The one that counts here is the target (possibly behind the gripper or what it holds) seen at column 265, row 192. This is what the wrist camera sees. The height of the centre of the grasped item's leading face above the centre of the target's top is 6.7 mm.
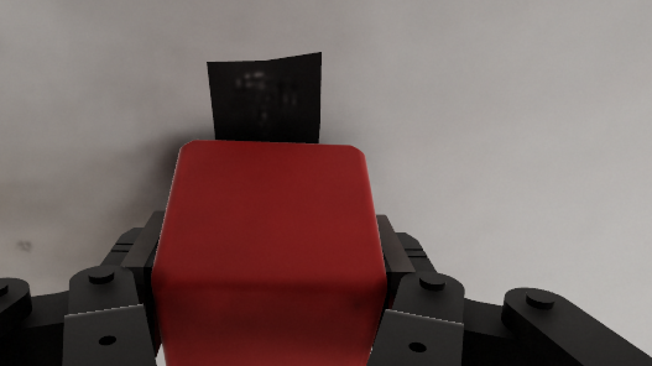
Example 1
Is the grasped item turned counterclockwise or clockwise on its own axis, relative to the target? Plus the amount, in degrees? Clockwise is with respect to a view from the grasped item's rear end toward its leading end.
0°

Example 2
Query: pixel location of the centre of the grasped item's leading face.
[270, 204]

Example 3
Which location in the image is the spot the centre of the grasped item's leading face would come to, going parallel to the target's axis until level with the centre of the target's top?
[266, 190]

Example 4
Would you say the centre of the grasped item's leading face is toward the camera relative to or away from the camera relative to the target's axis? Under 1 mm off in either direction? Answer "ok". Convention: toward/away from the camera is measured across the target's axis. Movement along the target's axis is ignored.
ok

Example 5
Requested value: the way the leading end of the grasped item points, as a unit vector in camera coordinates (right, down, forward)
[0.02, -0.66, 0.75]

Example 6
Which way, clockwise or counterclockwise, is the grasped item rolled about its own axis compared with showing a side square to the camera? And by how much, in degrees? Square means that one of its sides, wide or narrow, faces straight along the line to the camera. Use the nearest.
Clockwise, 1°

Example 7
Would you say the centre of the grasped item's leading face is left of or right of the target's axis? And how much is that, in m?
0.000 m

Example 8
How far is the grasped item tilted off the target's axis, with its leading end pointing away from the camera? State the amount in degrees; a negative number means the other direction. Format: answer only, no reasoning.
-3

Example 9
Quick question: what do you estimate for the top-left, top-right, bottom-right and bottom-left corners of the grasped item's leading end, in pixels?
[181, 135], [364, 142], [343, 260], [193, 255]

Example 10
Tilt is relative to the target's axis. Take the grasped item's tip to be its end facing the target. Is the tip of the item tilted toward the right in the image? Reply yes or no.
yes

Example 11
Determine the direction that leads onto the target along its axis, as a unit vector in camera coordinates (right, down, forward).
[-0.17, -0.59, 0.79]

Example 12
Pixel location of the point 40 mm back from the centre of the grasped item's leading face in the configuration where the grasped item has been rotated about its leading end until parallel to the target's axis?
[300, 310]

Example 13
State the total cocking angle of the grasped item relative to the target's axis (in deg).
12°
